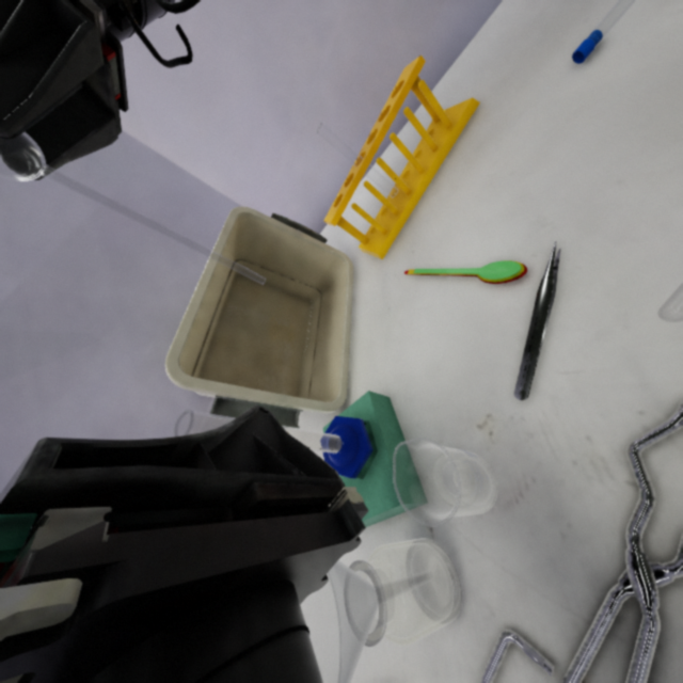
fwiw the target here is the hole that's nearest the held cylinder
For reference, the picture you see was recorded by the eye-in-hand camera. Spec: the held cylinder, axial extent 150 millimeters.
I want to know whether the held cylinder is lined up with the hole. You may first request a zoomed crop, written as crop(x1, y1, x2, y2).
crop(150, 290, 480, 620)
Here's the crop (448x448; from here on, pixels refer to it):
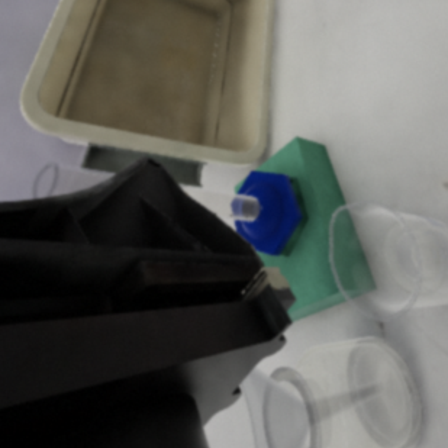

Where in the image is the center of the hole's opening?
[279, 212]

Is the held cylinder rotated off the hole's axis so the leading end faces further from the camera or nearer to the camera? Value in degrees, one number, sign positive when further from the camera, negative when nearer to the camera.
16

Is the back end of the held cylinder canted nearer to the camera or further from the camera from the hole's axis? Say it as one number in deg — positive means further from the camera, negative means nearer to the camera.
-16

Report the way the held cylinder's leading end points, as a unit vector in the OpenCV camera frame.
[0.58, 0.38, 0.72]

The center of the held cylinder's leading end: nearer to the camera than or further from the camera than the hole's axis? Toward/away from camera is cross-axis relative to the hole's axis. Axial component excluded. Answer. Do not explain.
nearer

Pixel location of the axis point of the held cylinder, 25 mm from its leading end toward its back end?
[244, 207]

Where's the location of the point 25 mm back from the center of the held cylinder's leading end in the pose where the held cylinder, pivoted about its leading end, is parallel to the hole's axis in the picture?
[237, 206]

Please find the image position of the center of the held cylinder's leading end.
[266, 210]

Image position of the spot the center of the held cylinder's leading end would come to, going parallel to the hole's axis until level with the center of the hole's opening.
[284, 213]
